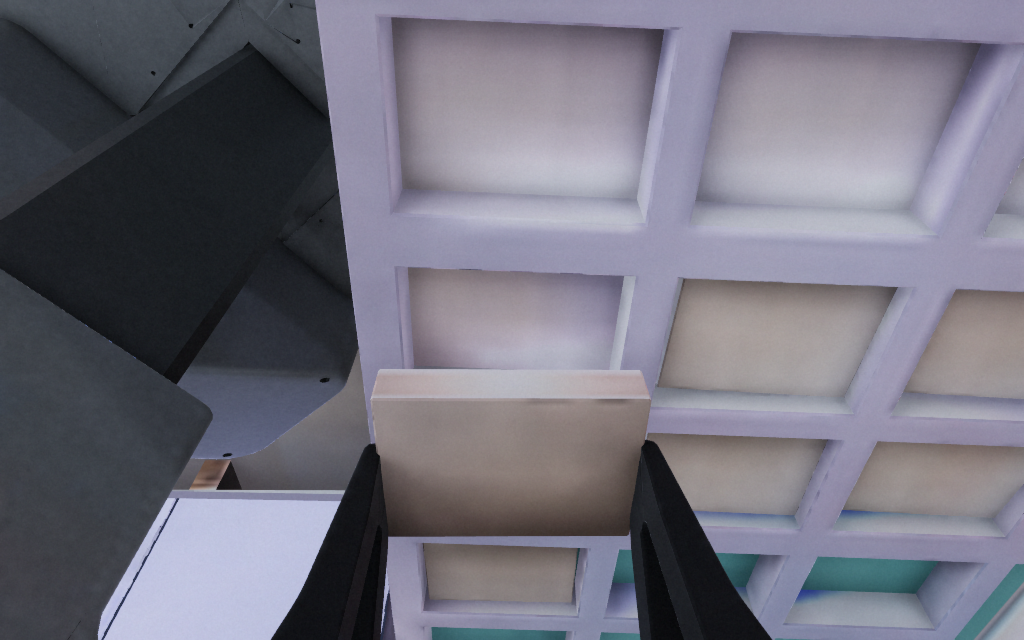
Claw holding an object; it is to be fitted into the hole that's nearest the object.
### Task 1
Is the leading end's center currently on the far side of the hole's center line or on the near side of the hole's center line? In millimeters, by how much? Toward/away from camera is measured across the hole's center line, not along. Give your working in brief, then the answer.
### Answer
Leading end at [509, 440], hole at [513, 341]
Gap along the axis ≈ 31.5 mm
Pushed straight in, it lands at [511, 349]
Its miss has a component of 7.6 px to the far side
Scale that way ≈ 3.14 px/mm
Offset = 7.6 / 3.14 = 2.4 mm
So: 2.4 mm to the far side

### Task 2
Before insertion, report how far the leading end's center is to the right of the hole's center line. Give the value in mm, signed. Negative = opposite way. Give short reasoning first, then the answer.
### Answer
Leading end at [509, 440], hole at [513, 341]
Gap along the axis ≈ 31.5 mm
Pushed straight in, it lands at [511, 349]
Its miss has a component of 1.5 px left
Scale that way ≈ 3.95 px/mm
Offset = 1.5 / 3.95 = 0.4 mm
So: -0.4

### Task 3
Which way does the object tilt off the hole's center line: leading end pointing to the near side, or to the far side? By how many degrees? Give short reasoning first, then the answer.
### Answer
If it were straight, the object would be seen about 46° from end-on
It's seen about 42° from end-on
Its tail end leans 46 - 42 = 4° to the near side, so its leading end points to the far side
So: 4° to the far side

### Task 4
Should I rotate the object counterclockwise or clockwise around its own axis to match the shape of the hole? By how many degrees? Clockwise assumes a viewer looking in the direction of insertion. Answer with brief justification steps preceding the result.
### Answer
Across its leading end, its midline runs from [386, 440] to [630, 440]
Matched to the hole, that would run from [385, 438] to [630, 441]
So it's rolled about 1° counterclockwise
So: 1° clockwise

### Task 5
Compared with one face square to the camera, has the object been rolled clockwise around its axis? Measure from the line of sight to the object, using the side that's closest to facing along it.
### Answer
yes
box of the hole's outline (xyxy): [395, 266, 637, 406]
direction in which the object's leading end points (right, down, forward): [-0.02, -0.51, 0.86]
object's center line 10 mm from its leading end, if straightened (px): [508, 476]
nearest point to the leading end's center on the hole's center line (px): [511, 432]
